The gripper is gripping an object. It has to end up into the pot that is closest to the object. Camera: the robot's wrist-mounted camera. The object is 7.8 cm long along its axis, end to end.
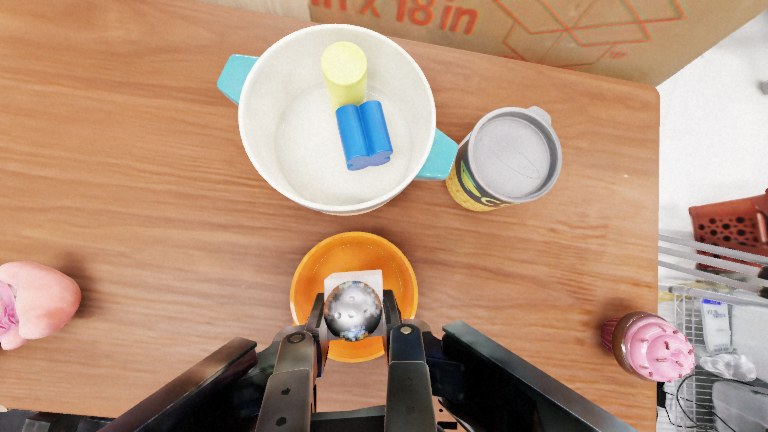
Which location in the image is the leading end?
(358, 297)

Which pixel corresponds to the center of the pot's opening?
(355, 295)

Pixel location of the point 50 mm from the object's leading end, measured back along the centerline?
(355, 305)

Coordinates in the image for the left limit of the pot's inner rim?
(294, 296)

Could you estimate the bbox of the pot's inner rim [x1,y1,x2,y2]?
[294, 235, 413, 357]

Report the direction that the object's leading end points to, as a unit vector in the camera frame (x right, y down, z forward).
[-0.06, 0.20, 0.98]

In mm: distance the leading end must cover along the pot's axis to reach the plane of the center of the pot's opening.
Unclear when looking along the axis: roughly 0 to 14 mm. A look from the side would help.

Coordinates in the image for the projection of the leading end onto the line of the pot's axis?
(355, 296)

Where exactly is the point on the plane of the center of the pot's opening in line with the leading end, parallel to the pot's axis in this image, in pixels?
(358, 295)

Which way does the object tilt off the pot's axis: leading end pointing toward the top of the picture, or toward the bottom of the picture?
down

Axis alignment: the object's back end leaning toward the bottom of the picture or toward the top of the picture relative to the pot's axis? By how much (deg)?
up, 5 deg

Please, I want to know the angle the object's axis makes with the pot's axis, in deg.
6 deg
